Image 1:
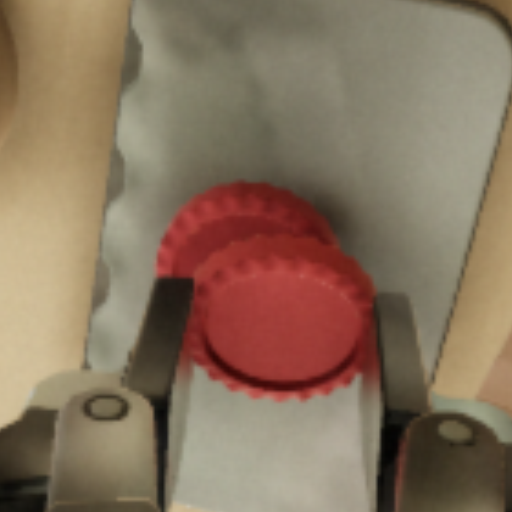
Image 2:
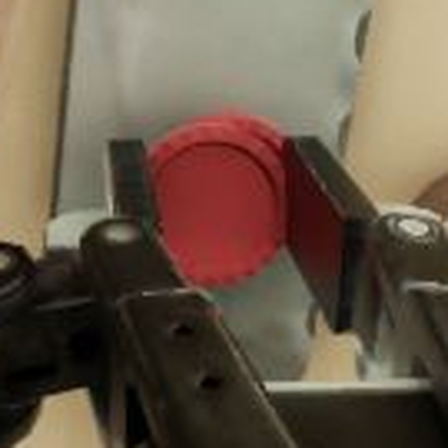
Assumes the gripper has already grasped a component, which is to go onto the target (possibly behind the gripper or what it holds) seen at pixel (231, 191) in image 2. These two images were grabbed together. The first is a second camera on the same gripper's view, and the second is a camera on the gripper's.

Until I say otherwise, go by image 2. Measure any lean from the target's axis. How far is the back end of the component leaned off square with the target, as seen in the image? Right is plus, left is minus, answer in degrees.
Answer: -5°
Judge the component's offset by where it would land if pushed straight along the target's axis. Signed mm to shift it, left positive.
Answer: -7 mm
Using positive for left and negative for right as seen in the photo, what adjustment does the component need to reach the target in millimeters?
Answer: -7 mm
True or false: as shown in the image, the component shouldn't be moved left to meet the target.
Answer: True
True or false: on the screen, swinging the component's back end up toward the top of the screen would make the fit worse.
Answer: True
